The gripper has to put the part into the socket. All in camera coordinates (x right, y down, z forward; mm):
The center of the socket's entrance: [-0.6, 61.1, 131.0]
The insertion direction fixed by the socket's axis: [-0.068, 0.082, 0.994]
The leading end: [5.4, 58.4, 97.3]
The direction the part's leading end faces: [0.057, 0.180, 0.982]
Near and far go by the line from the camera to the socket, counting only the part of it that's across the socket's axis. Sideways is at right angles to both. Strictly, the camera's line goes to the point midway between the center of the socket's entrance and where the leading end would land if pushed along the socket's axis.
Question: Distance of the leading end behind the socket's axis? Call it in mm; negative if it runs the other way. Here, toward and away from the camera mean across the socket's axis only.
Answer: +0.8
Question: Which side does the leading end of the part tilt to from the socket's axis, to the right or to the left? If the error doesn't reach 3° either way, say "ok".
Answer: Right
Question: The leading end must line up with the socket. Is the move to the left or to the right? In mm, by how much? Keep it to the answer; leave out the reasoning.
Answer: Left, 3.6 mm
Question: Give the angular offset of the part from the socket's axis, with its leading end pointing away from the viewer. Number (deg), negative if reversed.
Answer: +7
